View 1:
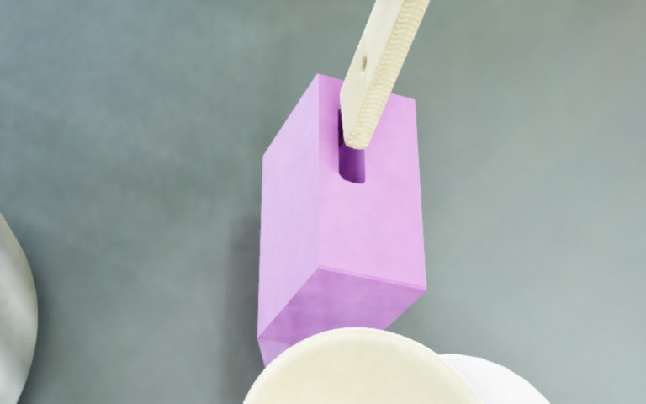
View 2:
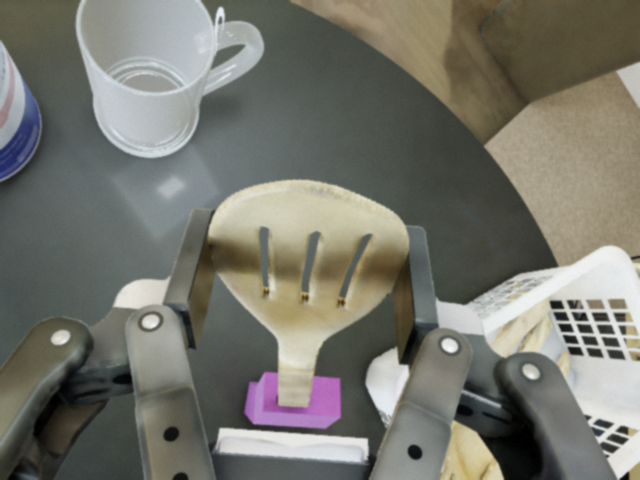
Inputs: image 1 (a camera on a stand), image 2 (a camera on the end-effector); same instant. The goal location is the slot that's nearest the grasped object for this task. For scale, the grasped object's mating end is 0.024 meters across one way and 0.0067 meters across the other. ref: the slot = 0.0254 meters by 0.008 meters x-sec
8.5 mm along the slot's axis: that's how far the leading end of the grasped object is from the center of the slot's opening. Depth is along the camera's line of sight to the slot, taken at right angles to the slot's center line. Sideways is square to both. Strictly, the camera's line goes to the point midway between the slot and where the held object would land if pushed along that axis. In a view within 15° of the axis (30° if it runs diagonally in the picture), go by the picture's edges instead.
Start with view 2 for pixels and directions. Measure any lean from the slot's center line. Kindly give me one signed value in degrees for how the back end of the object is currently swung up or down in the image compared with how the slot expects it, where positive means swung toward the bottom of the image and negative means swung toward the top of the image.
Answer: +5.0°

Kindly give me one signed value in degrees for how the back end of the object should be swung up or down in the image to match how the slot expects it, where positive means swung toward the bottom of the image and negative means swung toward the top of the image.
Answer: -5.0°

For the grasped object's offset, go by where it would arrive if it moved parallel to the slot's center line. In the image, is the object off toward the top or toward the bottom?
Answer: Bottom

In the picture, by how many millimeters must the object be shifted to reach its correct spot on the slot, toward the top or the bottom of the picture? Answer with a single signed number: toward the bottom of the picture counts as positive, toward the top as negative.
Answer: -3.9 mm
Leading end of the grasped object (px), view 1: (351, 123)
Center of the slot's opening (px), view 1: (351, 144)
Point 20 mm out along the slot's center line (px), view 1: (382, 104)
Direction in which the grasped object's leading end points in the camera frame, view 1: [-0.30, 0.67, 0.68]
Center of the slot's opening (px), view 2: (291, 400)
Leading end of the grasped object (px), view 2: (293, 402)
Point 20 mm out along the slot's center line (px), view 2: (297, 393)
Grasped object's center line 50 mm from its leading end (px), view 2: (295, 390)
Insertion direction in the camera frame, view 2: [-0.27, 0.52, 0.81]
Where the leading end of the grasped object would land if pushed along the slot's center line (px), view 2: (291, 405)
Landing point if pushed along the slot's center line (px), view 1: (338, 140)
